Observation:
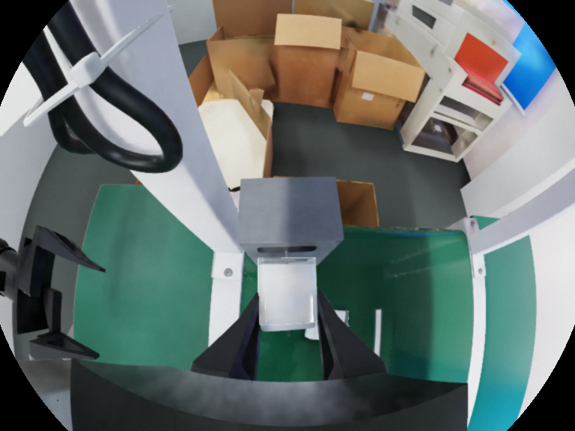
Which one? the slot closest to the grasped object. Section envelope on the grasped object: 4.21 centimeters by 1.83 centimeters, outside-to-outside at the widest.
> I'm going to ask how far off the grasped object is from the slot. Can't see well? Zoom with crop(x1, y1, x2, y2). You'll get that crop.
crop(230, 230, 360, 360)
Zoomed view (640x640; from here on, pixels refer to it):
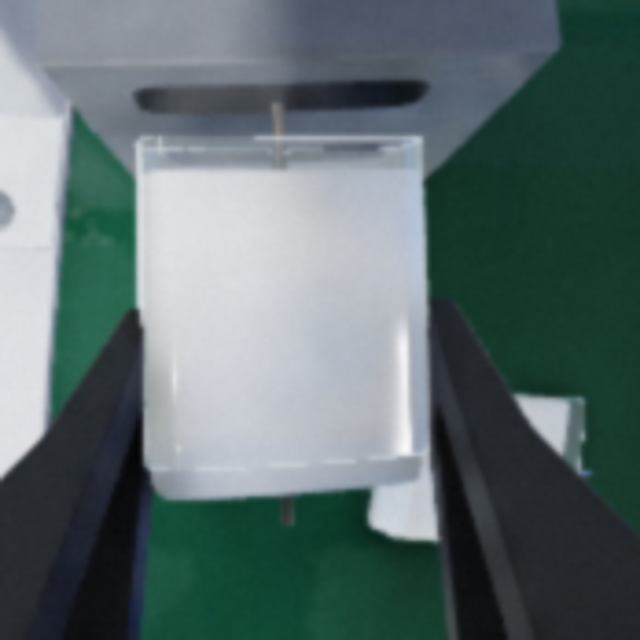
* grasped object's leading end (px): (277, 102)
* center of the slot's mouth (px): (280, 98)
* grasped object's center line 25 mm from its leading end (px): (281, 269)
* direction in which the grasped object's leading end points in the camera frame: [-0.02, -0.95, 0.32]
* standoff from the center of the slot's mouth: 0 mm
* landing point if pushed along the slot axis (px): (277, 101)
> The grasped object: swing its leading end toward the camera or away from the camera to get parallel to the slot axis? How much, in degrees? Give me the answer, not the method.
away, 3.3°
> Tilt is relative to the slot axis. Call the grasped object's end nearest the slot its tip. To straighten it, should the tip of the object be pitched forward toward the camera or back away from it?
The tip should be pitched back away from the camera.
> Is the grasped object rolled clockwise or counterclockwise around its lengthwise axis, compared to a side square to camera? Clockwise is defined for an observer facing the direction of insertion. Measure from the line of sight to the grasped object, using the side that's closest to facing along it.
clockwise
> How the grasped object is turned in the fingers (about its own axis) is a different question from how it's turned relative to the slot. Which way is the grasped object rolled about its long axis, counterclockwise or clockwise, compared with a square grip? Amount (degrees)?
clockwise, 14.9°
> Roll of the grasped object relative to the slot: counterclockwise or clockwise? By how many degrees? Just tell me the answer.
clockwise, 12.1°
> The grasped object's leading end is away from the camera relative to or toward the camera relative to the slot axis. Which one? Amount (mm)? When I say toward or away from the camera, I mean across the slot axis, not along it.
Unclear from this view: somewhere between 7 mm toward and 4 mm away. A closer look or another angle would help.
